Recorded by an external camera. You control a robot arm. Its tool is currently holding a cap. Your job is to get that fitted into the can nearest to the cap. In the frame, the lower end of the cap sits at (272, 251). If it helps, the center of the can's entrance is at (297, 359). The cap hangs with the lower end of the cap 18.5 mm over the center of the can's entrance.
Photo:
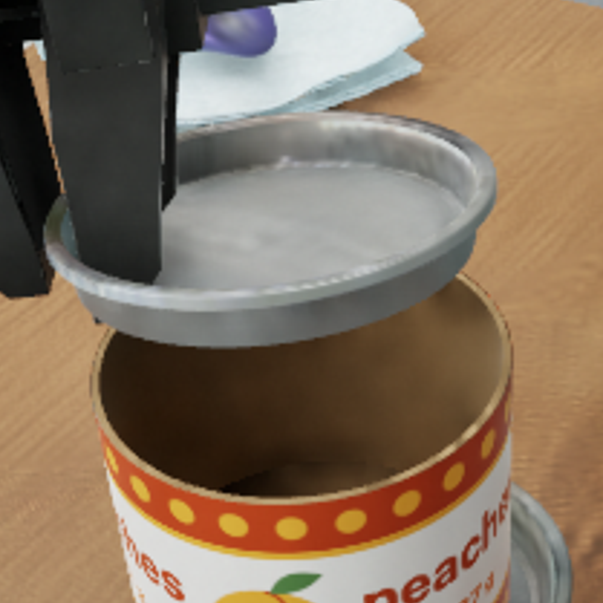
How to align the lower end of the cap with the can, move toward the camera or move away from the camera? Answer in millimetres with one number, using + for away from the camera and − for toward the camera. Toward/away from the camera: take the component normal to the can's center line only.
-3
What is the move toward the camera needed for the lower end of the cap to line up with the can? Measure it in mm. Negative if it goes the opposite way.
3
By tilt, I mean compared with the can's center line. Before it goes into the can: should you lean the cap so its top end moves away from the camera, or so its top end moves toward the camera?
toward
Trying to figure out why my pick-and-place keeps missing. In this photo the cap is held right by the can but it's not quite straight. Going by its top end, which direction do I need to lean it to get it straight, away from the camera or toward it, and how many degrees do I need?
Toward the camera, 11°
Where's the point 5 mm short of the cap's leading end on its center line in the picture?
(268, 220)
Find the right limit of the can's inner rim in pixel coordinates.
(502, 335)
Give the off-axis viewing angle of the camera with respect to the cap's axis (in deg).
66°
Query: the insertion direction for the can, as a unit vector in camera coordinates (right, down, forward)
[0.14, 0.72, 0.68]
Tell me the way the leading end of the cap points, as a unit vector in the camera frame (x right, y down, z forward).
[0.15, 0.83, 0.53]
